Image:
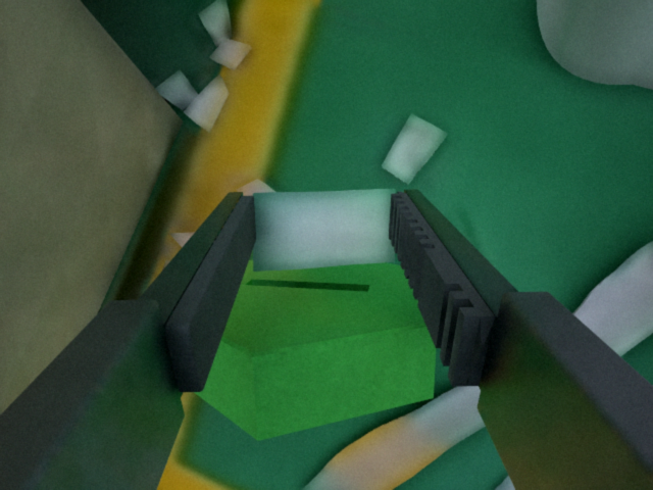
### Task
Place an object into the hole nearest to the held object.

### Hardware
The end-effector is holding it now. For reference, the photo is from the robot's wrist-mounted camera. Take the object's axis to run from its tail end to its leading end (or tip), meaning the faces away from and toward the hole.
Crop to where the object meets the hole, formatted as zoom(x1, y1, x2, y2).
zoom(200, 80, 570, 450)
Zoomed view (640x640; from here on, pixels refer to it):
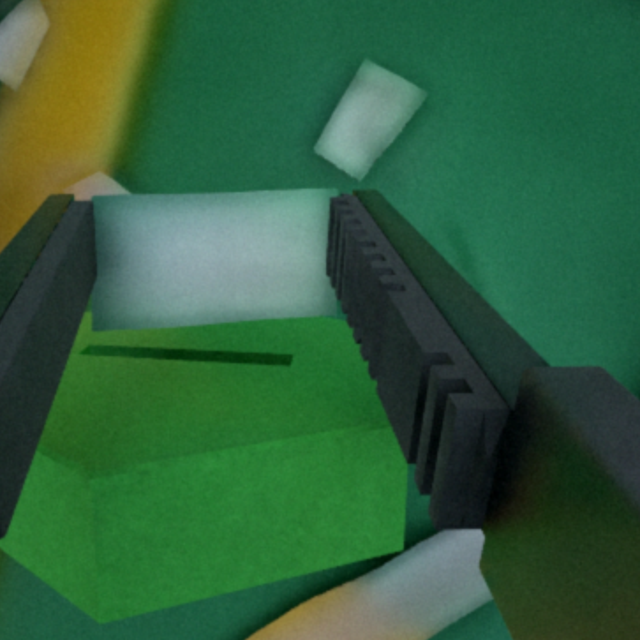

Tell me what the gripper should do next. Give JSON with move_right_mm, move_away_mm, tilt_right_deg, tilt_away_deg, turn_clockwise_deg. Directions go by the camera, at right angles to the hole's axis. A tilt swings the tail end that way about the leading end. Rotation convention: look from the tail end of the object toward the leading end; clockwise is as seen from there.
{"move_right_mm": -5.4, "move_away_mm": 20.6, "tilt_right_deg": 0, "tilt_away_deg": -1, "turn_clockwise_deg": 14}

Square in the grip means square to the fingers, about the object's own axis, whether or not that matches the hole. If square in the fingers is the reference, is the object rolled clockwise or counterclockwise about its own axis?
counterclockwise

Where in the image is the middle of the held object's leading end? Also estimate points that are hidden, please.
(214, 324)

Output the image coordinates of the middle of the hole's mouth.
(184, 354)

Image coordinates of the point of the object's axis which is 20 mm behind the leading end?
(211, 196)

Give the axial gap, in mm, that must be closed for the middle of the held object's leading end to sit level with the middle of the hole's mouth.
11.9 mm

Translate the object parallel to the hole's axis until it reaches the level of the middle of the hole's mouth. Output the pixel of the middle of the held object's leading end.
(216, 395)

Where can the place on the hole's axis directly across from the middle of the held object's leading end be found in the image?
(182, 294)

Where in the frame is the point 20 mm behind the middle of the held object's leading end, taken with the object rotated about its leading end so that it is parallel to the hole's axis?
(212, 196)
